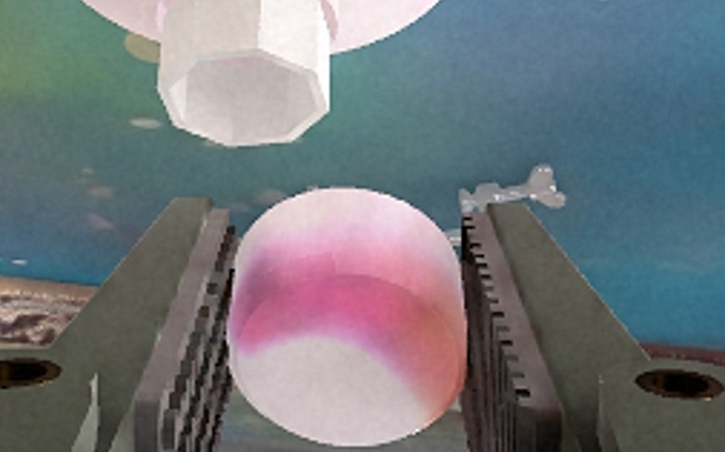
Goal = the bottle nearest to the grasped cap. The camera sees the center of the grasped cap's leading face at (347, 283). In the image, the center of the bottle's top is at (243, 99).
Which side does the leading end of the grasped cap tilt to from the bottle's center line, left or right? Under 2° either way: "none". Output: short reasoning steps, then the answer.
Leading end at (347, 283)
10 mm back along its center line: (347, 332)
If it were straight, that would be at (347, 359)
The difference has a component of 1.9 px left
At about 8.67 px/mm, that's 1.9 / 8.67 = 0.2 mm
Its rear end leans asin(0.2 / 10) = 1° that way, so its leading end points right
So: none
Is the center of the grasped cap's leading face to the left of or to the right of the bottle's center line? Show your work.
Leading end at (347, 283), bottle at (243, 99)
Gap along the axis ≈ 26.7 mm
Pushed straight on, it lands at (348, 102)
Its miss has a component of 105.0 px right
Scale that way ≈ 7.68 px/mm
Offset = 105.0 / 7.68 = 13.7 mm
So: right
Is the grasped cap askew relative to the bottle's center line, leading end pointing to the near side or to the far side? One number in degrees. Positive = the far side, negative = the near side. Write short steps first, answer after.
If it were straight, the grasped cap would be seen about 61° from end-on
It's seen about 34° from end-on
Its rear end leans 61 - 34 = 27° to the near side, so its leading end points to the far side
So: +27
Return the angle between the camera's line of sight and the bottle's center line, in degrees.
55°
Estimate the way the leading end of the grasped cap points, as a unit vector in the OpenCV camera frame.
[0.03, -0.44, 0.90]
